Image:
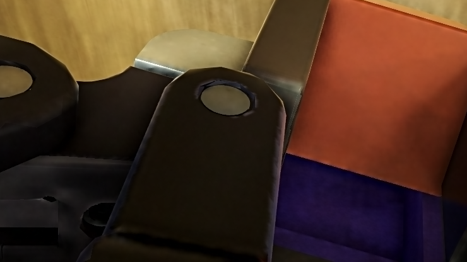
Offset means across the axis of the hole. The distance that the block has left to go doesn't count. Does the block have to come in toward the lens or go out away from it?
out
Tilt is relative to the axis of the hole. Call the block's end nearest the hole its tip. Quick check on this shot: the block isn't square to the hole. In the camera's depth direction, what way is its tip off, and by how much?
Toward the camera, 23°
